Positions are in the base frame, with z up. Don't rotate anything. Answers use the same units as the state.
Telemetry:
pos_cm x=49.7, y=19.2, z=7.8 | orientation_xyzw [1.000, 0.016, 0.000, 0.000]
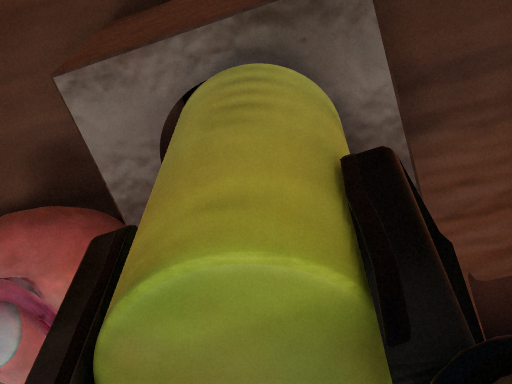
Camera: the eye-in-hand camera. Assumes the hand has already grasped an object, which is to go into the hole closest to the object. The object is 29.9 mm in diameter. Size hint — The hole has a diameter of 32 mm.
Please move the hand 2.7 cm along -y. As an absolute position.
x=49.7, y=16.5, z=7.8
